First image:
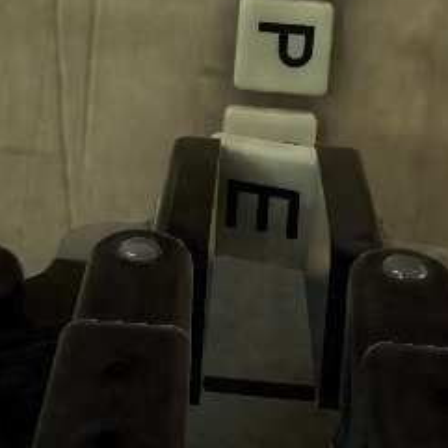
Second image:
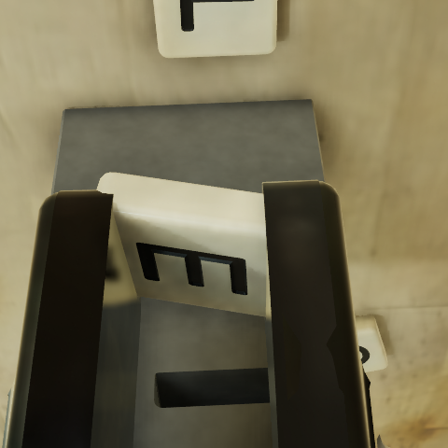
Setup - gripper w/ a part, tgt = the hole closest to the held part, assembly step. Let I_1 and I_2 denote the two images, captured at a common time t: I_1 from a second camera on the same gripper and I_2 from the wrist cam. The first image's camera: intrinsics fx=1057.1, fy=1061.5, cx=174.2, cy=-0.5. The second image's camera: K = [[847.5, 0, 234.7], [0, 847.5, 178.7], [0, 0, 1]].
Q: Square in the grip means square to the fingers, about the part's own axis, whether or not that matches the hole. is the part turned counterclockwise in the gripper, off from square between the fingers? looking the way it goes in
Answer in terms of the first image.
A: no
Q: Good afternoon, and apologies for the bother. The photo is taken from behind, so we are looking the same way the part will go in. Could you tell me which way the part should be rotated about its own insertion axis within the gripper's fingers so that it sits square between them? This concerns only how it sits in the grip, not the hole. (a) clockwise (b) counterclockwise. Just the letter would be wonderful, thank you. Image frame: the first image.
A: b
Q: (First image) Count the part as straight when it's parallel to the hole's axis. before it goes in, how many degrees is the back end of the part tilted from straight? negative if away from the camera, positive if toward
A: +9°
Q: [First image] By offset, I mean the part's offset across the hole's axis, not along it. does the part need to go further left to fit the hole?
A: no
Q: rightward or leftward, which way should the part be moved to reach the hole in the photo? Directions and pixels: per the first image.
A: rightward
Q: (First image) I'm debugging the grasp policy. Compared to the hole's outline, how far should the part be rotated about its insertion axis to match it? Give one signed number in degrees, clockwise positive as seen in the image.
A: -13°
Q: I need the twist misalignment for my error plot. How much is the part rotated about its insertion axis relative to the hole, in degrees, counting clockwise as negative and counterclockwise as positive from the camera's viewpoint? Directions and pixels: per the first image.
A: -13°
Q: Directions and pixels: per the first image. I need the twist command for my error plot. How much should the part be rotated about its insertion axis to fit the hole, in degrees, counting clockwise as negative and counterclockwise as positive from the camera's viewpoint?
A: 13°
